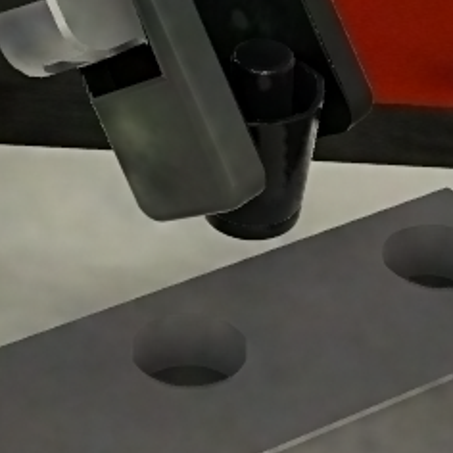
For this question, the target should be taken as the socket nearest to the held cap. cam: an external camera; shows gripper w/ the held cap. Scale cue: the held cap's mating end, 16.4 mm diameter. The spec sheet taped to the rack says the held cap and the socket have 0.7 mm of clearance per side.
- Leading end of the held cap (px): (250, 210)
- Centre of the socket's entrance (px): (189, 348)
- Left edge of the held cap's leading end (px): (200, 207)
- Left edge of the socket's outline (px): (129, 347)
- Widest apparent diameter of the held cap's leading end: 100 px
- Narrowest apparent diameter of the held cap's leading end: 62 px
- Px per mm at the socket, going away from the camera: 4.1
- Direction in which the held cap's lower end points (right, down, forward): [-0.04, 0.76, 0.64]
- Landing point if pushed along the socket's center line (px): (246, 312)
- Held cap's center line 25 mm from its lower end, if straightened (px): (256, 63)
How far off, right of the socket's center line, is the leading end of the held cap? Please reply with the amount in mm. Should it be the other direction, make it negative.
+9
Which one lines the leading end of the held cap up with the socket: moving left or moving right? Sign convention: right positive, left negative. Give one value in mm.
-9
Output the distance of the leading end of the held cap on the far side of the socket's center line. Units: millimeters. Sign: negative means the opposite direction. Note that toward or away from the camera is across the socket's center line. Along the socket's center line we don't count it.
+10
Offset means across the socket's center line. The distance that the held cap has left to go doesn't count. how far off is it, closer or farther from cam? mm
farther, 10 mm
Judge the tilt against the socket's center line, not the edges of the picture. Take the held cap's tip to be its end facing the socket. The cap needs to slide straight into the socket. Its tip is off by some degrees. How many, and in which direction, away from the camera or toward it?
5 degrees, away from the camera.
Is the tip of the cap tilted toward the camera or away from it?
away
